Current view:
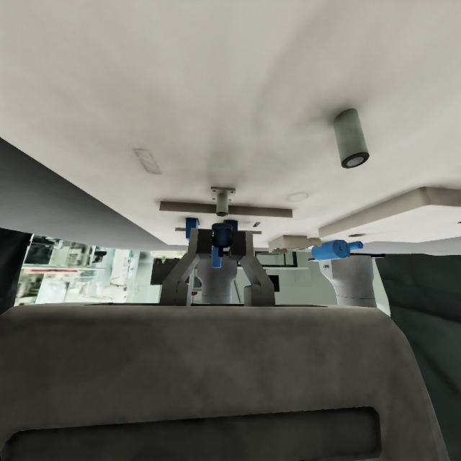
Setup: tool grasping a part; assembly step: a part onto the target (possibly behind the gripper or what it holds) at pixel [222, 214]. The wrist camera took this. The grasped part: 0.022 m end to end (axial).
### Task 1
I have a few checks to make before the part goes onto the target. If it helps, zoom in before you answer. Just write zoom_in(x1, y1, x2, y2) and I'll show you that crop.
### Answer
zoom_in(180, 180, 280, 280)
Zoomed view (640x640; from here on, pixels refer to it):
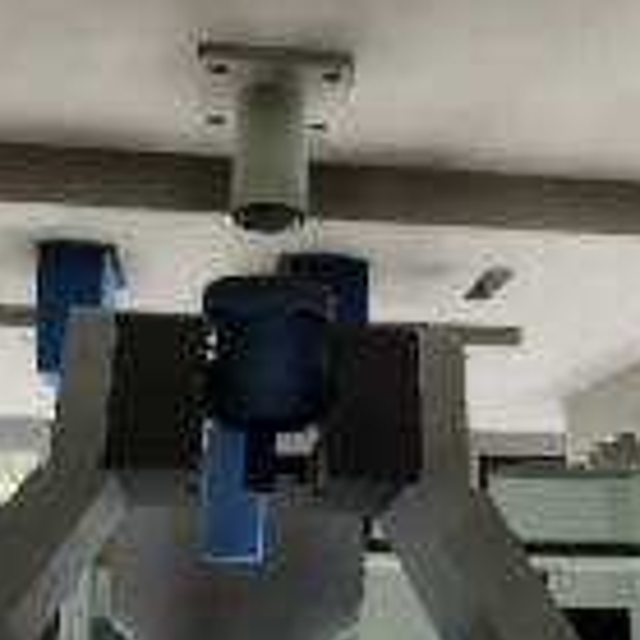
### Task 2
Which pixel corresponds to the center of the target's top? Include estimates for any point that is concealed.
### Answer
(268, 221)
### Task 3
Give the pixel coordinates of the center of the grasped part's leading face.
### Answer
(268, 291)
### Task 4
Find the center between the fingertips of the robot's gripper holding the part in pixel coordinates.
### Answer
(265, 327)
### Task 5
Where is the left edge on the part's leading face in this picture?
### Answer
(202, 287)
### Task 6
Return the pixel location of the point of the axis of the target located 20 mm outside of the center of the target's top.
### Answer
(264, 397)
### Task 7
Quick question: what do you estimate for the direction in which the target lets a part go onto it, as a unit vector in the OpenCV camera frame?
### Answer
[0.01, -0.97, 0.26]
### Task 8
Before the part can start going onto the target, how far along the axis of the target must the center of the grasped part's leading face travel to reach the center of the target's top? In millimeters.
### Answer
8.0 mm
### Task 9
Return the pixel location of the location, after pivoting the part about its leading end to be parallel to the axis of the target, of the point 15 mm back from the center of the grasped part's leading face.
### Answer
(264, 425)
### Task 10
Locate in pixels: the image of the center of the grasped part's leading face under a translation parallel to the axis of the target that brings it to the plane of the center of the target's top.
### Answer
(270, 223)
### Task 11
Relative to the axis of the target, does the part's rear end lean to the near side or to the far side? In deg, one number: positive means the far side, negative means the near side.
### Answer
2
